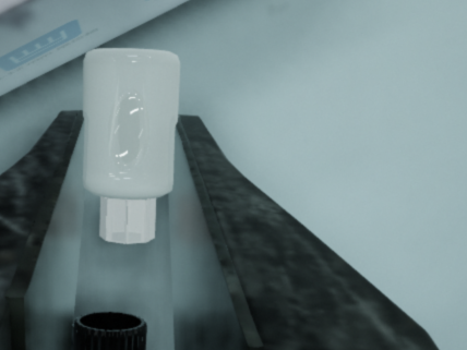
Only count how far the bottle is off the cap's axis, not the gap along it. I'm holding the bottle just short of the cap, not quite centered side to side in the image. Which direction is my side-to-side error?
Rightward.

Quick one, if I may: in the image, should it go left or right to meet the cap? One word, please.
left

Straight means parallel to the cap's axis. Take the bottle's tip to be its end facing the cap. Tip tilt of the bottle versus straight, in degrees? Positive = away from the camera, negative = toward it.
+6°

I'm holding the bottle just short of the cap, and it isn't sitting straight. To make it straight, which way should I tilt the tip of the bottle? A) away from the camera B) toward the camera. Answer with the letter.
B
